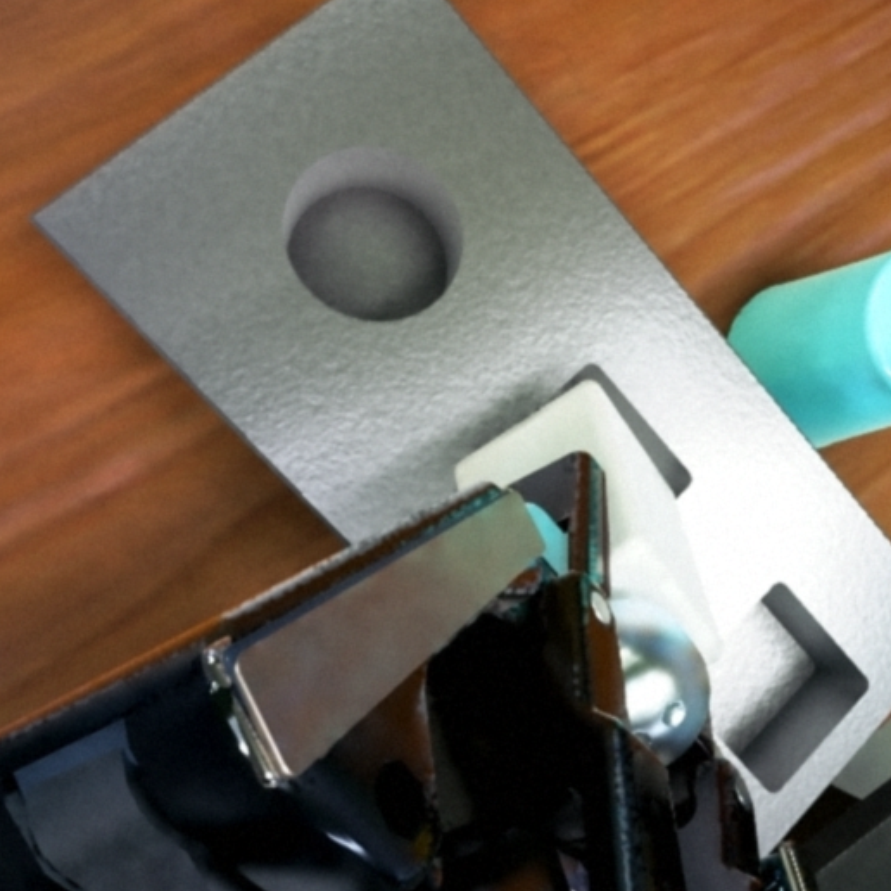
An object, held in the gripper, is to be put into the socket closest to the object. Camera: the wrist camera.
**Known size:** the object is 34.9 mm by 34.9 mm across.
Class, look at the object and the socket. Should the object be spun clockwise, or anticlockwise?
anticlockwise
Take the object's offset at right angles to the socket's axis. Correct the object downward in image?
No
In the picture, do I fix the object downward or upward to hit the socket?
Fix it upward in the picture.
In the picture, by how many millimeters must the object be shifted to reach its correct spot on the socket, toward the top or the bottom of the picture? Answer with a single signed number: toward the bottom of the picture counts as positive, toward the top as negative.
-1.9 mm
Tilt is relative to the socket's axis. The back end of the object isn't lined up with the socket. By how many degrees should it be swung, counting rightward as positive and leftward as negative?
+6°
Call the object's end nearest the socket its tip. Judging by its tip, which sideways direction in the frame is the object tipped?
Right
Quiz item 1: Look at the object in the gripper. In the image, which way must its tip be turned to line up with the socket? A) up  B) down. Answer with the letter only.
B
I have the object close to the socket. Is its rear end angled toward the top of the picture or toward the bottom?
Bottom
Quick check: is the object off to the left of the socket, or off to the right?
It's off to the left.
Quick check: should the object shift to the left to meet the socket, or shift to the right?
It should shift to the right.
